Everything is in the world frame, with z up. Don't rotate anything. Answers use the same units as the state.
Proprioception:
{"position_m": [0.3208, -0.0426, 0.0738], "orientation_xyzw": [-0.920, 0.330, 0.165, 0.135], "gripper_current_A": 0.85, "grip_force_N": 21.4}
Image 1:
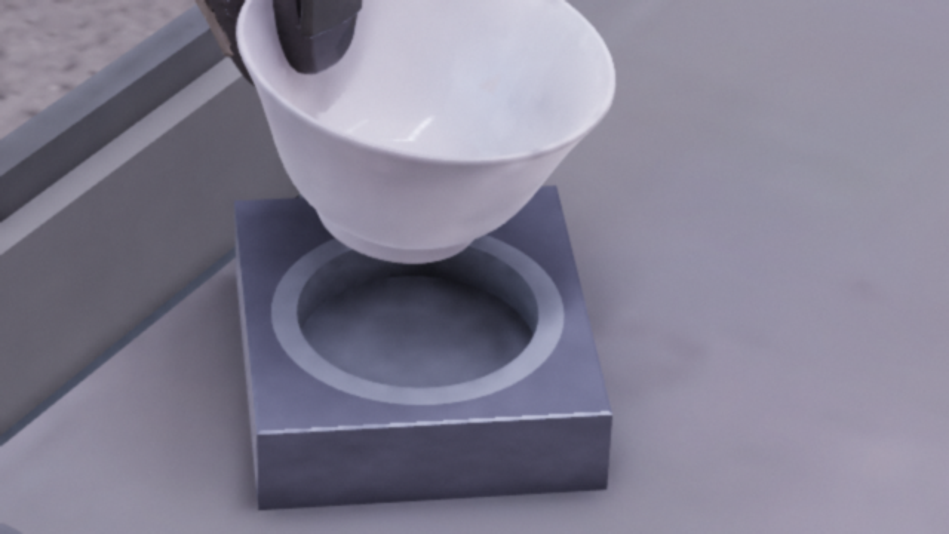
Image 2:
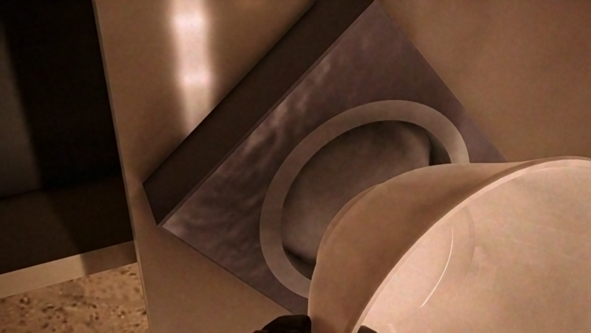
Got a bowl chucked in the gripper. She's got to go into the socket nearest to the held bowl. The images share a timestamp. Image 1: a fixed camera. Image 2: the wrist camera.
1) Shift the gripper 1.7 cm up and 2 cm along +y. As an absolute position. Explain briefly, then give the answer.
Now at [0.3208, -0.0426, 0.0738]
Move by [0.0000, 0.0200, 0.0170]
x: 0.3208 + 0.0000 = 0.3208
y: -0.0426 + 0.0200 = -0.0226
z: 0.0738 + 0.0170 = 0.0908
So: [0.3208, -0.0226, 0.0908]

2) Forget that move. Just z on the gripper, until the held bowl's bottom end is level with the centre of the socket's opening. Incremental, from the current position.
[0.0000, 0.0000, -0.0327]
